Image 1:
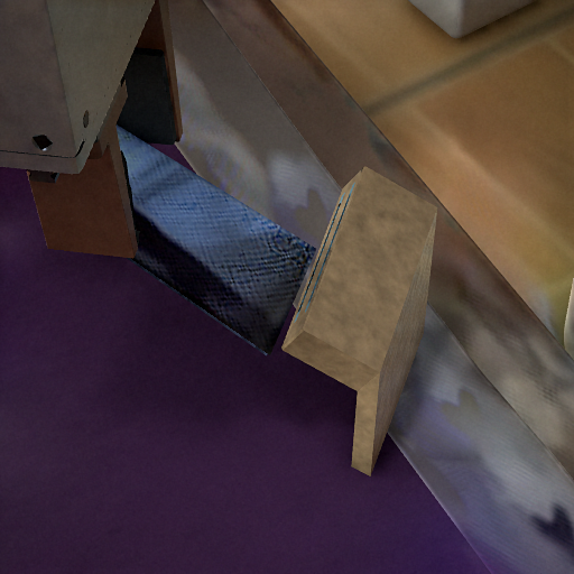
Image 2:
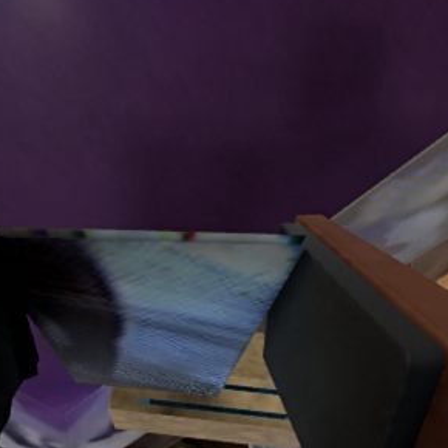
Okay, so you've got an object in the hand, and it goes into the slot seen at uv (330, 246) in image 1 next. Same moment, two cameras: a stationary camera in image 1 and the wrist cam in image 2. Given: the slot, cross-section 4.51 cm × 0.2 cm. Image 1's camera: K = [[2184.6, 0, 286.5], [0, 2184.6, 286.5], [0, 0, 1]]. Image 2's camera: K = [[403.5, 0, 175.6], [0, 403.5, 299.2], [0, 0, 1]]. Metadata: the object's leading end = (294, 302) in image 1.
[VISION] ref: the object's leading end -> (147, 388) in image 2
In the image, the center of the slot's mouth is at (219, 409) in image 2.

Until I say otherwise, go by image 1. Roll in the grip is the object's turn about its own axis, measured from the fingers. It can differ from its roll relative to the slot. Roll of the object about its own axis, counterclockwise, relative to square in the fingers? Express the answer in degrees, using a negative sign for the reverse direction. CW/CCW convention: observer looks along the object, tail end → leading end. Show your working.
Across its leading end, its midline runs from (273, 358) to (315, 249)
Square in the fingers, that would run from (277, 354) to (311, 253)
So it's rolled about 7° clockwise
So: -7
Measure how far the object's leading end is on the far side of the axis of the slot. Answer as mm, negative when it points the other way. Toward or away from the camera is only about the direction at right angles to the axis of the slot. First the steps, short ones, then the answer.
Image 1: leading end at (294, 302), slot at (330, 246)
Image 2: leading end at (147, 388), slot at (219, 409)
Let g be the gap along the axis, d the offset away from image 1's camera, and s the offset downward in image 1
s ≈ 20.8 mm
In image 1 it looks 0.9 mm out along the axis: 0.98 g + 0.21 d = 0.9
In image 2 it looks -5.5 mm out along the axis: 0.29 g + 0.94 d + 0.18 s = -5.5
Solving: g = 3.2 mm, d = -10.8 mm
So: -10.8
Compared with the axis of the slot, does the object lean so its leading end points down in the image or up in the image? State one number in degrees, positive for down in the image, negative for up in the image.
+4
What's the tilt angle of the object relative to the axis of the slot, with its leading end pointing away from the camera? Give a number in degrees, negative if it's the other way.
+4
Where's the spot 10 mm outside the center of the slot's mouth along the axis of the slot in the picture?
(303, 230)
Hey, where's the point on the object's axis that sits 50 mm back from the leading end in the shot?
(161, 216)
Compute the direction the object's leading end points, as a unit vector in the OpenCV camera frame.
[0.81, 0.53, 0.27]
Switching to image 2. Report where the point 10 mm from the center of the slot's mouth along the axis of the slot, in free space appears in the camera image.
(224, 400)
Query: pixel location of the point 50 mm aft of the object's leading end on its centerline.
(145, 336)
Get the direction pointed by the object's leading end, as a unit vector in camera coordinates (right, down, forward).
[-0.05, 0.41, 0.91]
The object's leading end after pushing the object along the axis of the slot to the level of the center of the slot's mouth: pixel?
(148, 391)
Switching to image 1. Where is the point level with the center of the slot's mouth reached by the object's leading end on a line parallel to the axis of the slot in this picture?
(304, 308)
